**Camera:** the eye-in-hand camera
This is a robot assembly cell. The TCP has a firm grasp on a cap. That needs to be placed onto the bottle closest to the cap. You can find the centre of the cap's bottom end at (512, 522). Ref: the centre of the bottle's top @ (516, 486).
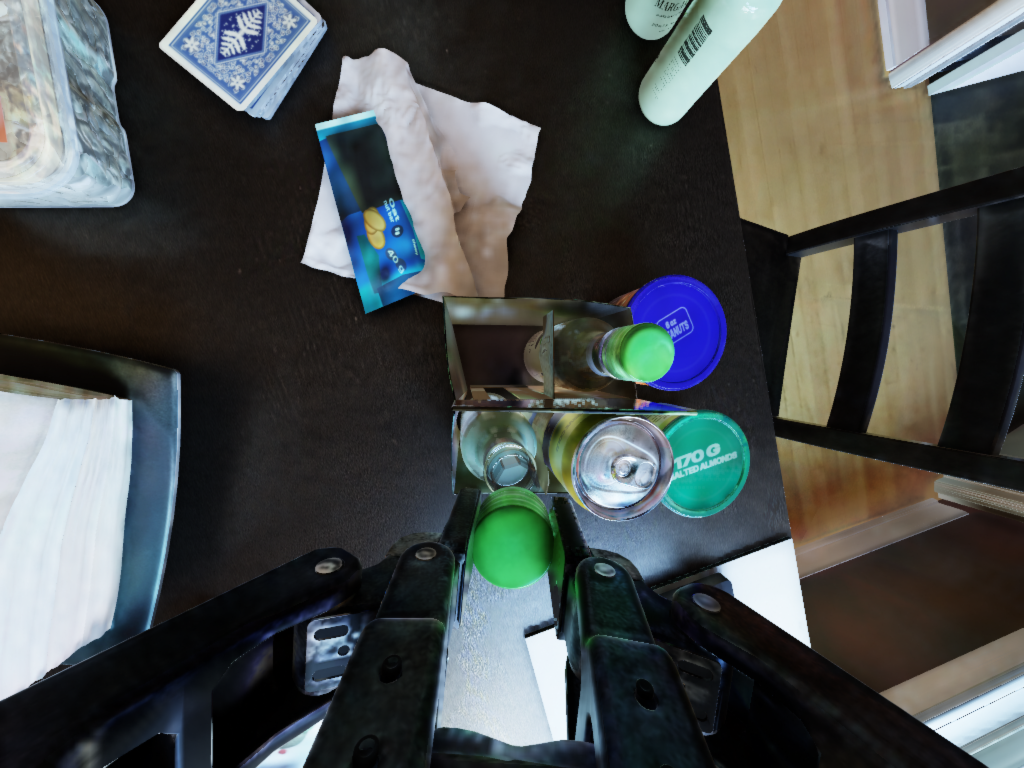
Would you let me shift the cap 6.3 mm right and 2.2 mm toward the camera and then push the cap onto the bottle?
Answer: Not yet. Tilt the cap's back end 7 degrees right and 7 degrees away from the camera, pivoting on its leading end. Then make that move, and slide it straight on.

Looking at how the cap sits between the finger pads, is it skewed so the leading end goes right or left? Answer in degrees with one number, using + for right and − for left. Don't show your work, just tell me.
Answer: 0
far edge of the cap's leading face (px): (524, 557)
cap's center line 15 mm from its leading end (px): (512, 543)
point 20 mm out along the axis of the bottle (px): (525, 507)
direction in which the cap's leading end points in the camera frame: [0.00, 0.00, 1.00]
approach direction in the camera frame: [-0.15, -0.07, 0.99]
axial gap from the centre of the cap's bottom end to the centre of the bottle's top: 22.5 mm
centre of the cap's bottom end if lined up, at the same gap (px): (527, 510)
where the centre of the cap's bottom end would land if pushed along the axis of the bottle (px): (504, 496)
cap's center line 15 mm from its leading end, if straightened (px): (520, 546)
